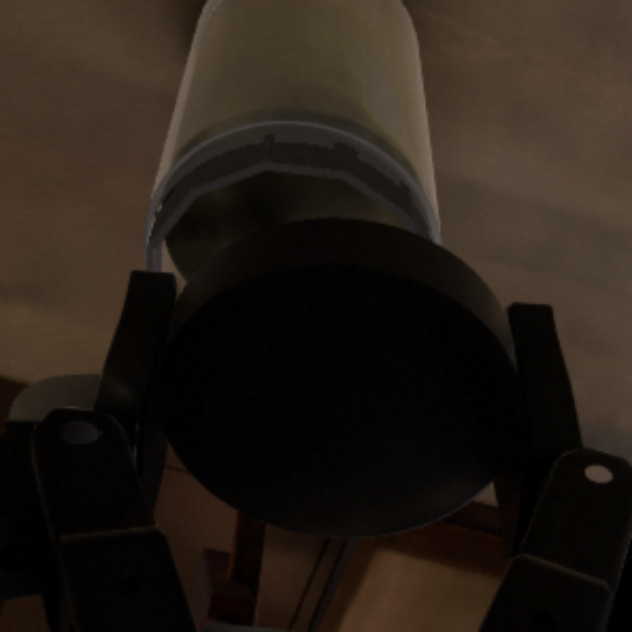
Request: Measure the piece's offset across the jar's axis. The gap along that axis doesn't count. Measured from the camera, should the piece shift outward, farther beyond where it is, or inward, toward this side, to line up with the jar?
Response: Inward
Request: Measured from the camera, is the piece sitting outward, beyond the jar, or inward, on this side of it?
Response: Outward
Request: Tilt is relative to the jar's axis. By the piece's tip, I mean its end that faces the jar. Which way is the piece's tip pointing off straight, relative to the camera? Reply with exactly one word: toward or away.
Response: toward
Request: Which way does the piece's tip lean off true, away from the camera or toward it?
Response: Toward
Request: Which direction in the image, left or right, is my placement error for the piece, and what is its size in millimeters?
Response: Right, 8.6 mm
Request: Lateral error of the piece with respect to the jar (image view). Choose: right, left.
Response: Right
